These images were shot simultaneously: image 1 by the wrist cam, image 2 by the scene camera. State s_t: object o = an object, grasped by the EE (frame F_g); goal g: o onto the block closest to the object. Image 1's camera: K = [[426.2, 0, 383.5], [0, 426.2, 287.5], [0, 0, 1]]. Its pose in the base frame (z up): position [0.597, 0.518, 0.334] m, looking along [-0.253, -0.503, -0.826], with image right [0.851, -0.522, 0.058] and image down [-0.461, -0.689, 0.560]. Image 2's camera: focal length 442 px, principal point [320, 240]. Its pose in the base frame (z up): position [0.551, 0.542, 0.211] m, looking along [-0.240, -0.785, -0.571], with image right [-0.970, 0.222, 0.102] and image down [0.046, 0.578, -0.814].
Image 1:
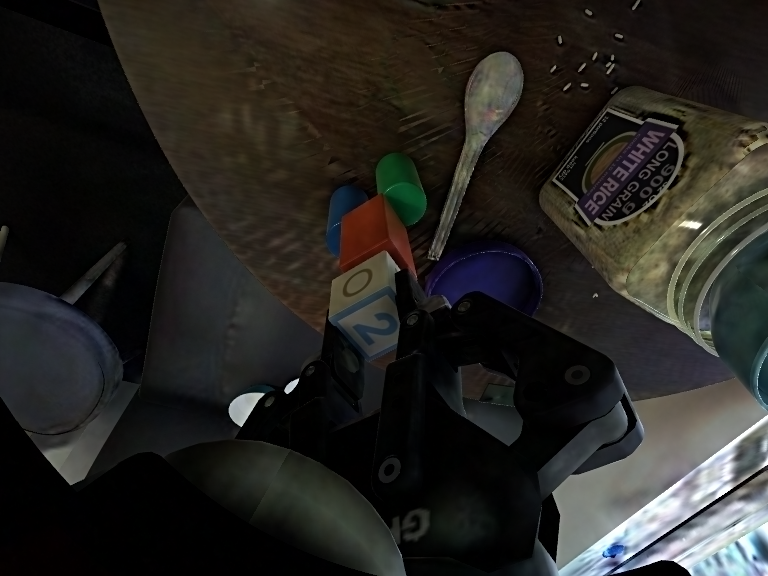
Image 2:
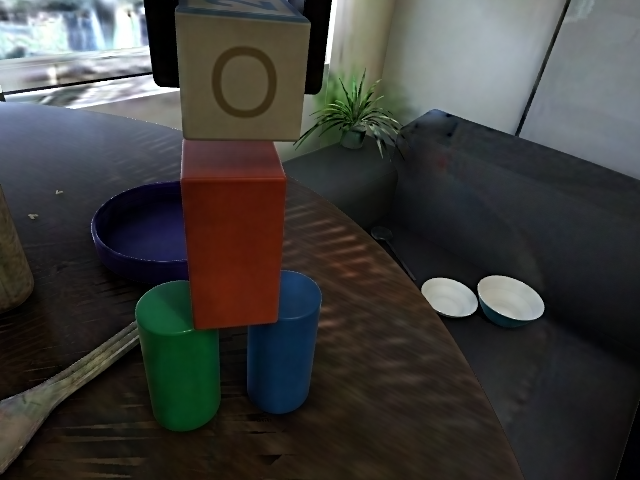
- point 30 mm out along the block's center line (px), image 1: [382, 309]
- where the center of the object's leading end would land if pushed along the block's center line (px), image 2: [238, 157]
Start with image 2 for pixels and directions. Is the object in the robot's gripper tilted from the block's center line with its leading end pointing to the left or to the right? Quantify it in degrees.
left, 1°
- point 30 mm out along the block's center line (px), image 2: [230, 51]
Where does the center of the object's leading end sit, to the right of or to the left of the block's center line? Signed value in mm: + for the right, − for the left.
2.0
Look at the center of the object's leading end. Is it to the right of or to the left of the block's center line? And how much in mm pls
right, 2.0 mm
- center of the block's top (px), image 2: [231, 155]
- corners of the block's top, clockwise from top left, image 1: [337, 266], [388, 237], [418, 280], [370, 306]
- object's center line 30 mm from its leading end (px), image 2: [239, 5]
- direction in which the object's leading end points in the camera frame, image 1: [-0.05, -0.56, 0.82]
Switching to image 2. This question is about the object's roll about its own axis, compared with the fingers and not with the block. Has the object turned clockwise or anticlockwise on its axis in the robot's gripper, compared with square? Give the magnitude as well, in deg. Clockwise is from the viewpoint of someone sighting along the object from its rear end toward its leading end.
anticlockwise, 1°
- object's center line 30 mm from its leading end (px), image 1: [377, 326]
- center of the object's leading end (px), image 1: [375, 286]
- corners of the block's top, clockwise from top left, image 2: [182, 136], [273, 136], [288, 178], [179, 179]
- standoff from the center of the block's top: 11.3 mm
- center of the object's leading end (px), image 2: [238, 121]
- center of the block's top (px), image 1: [378, 273]
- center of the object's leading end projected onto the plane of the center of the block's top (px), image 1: [374, 274]
